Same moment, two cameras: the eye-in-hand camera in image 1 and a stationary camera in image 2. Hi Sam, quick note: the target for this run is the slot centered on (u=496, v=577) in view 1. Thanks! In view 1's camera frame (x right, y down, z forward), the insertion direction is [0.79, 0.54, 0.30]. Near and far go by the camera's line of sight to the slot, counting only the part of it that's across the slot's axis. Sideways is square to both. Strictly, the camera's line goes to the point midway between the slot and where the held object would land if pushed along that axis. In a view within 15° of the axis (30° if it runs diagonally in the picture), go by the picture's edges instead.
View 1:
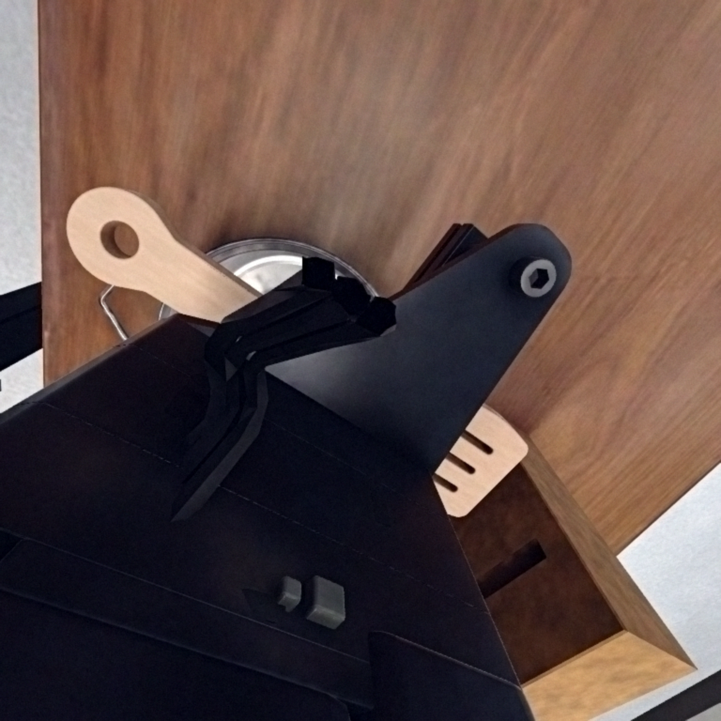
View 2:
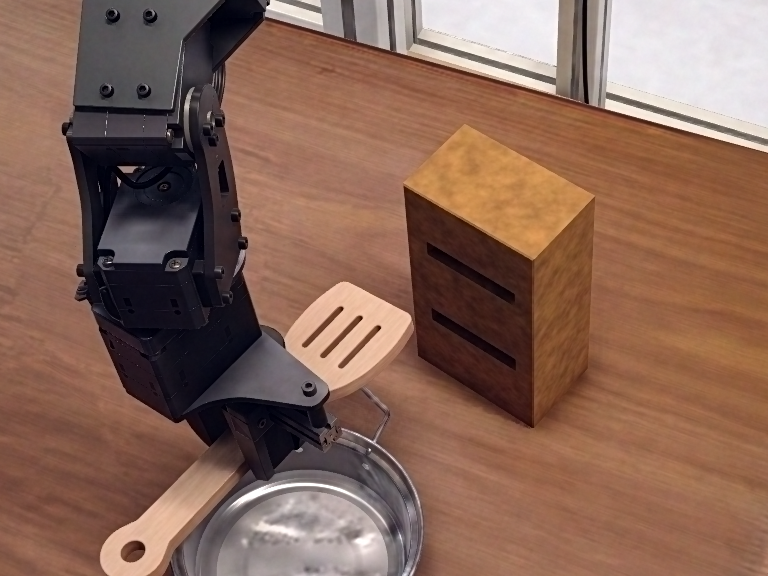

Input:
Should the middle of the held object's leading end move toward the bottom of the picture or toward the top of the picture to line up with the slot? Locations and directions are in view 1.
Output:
down
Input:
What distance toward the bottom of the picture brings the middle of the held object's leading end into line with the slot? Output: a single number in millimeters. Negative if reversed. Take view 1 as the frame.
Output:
30
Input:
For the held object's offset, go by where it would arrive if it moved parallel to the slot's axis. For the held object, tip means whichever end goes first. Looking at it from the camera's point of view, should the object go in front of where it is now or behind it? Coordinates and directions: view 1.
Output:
behind
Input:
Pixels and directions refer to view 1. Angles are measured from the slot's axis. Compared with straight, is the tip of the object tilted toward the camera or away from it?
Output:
The tip is tilted 2° toward the camera.
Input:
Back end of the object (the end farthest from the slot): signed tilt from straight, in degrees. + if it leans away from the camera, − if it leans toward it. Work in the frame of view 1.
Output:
2°
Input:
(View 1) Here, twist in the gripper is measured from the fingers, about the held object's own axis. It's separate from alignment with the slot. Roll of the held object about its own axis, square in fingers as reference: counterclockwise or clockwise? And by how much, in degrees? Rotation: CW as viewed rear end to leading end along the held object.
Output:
0 degrees
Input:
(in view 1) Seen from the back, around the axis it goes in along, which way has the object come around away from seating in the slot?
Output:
Counterclockwise
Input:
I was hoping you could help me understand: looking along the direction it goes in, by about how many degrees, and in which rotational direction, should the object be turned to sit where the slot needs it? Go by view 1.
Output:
7° clockwise
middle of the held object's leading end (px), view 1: [492, 480]
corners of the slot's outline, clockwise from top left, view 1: [454, 594], [536, 537], [546, 557], [459, 616]
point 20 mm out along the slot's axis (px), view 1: [460, 558]
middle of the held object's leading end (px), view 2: [380, 302]
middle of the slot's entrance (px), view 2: [470, 273]
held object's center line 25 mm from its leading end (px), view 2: [340, 344]
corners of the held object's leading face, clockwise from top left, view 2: [344, 278], [413, 315], [416, 326], [348, 290]
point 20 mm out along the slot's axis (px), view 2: [438, 306]
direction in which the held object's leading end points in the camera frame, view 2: [0.63, -0.65, 0.42]
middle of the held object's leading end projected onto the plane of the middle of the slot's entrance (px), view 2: [418, 264]
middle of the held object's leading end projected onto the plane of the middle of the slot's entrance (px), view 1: [533, 507]
